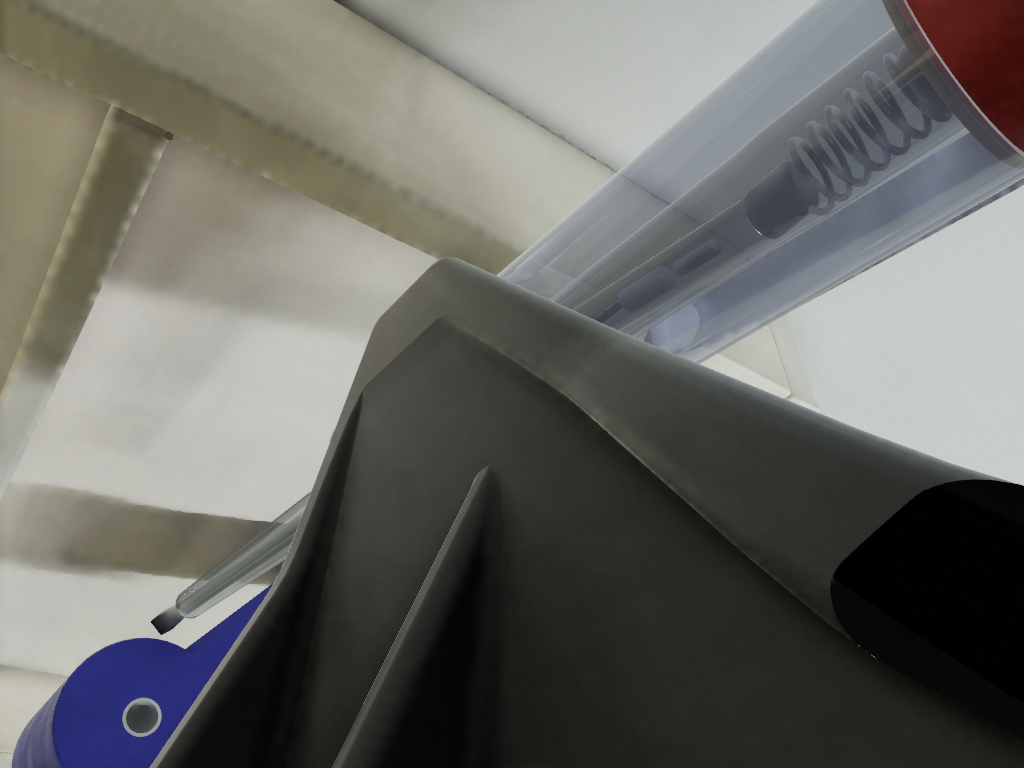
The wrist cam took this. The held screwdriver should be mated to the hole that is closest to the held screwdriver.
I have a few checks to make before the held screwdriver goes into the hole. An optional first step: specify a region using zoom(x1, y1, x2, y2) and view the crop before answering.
zoom(50, 528, 290, 768)
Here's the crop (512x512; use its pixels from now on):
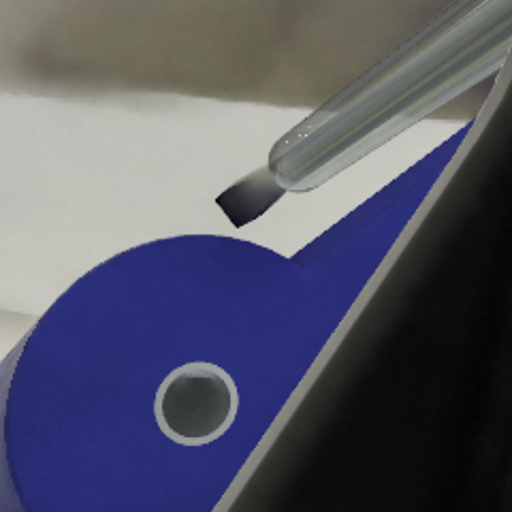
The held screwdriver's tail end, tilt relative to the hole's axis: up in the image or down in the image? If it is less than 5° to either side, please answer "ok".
ok
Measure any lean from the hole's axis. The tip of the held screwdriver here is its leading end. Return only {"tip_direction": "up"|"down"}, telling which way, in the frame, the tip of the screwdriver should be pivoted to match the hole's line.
{"tip_direction": "down"}
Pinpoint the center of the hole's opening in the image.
(196,403)
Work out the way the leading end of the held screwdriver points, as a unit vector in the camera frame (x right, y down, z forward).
[-0.61, 0.43, 0.67]
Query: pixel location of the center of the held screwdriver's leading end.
(228,212)
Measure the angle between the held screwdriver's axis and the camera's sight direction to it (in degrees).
21.6°
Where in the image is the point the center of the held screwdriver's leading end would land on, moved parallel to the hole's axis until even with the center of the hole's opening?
(152,287)
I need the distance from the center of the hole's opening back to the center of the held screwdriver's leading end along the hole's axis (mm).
20.0 mm
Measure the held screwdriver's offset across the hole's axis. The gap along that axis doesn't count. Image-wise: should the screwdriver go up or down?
Down
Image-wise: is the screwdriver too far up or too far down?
Too far up
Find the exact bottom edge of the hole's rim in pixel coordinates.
(188,437)
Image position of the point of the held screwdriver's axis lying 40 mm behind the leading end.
(448,54)
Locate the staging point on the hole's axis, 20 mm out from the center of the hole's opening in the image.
(277,337)
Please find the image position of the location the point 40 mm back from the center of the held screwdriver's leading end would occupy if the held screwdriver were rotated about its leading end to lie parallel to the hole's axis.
(431,9)
